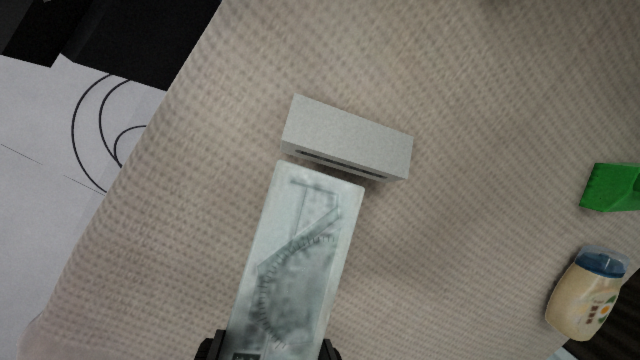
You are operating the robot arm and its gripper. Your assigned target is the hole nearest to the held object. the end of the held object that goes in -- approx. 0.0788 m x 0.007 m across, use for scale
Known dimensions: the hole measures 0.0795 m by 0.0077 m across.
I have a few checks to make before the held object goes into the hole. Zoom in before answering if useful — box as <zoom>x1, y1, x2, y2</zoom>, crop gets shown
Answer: <zoom>180, 10, 530, 360</zoom>
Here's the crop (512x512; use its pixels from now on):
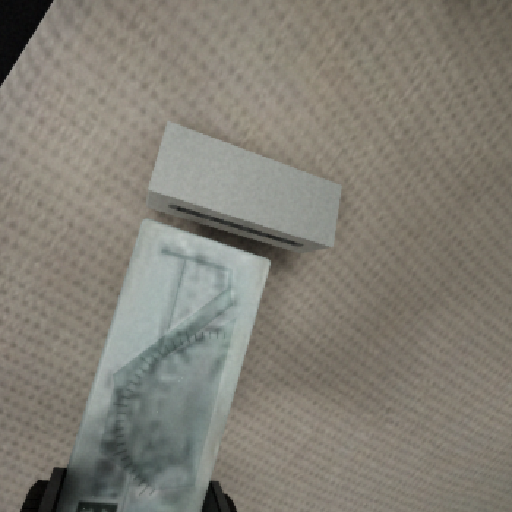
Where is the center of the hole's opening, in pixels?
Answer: (238, 226)
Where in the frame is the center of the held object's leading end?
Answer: (210, 239)
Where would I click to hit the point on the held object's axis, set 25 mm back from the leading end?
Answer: (198, 281)
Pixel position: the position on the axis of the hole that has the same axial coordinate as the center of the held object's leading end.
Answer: (234, 249)
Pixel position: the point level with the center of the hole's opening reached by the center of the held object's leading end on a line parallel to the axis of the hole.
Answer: (216, 216)
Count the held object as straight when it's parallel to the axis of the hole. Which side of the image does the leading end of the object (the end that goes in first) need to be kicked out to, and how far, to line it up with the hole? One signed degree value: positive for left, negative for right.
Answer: 4°
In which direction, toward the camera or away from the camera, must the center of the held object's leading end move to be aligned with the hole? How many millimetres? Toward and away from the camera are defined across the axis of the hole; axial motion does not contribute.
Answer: Can't tell exactly from this view: probably between 3 mm away and 16 mm away. I'd look again from closer, or from another side.
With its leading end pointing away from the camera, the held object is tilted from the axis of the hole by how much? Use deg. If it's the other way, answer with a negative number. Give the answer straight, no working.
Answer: -7
